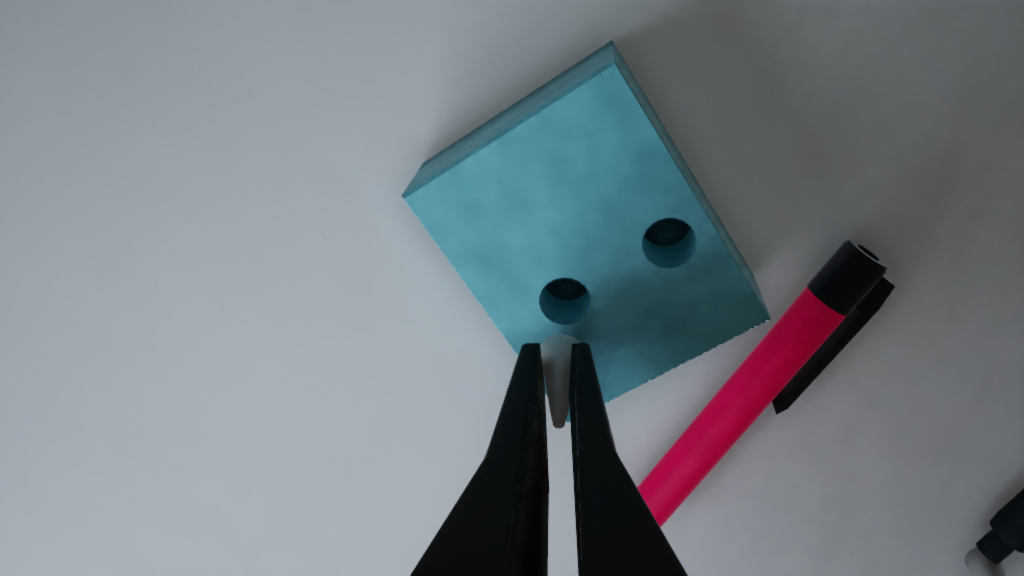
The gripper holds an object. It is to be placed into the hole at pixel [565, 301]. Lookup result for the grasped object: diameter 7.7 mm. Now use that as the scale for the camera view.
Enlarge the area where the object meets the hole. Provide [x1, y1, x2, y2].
[460, 240, 670, 450]
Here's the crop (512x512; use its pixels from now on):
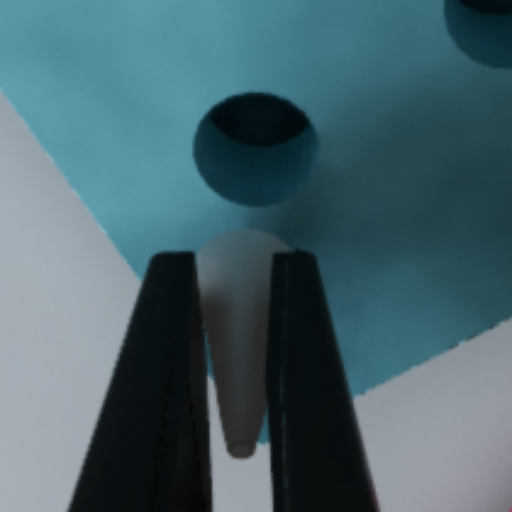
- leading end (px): (246, 265)
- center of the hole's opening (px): (256, 150)
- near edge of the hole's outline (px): (261, 92)
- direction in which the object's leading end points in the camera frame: [0.07, -0.63, 0.77]
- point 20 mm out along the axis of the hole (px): (245, 270)
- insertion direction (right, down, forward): [0.09, -0.40, 0.91]
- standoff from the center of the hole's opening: 4.2 mm
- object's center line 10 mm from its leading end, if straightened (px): (240, 328)
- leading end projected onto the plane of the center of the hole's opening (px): (248, 240)
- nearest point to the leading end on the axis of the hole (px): (254, 173)
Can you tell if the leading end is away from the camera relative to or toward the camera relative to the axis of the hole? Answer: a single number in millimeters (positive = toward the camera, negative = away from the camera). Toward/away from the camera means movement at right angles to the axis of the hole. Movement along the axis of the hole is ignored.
-8.0
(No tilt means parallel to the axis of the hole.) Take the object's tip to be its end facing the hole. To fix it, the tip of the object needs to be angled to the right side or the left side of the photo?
It needs to be angled to the right side.
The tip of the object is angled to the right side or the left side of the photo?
It is angled to the left side.
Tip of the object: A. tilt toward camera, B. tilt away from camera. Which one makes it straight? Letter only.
B
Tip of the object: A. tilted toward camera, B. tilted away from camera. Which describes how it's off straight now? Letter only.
A
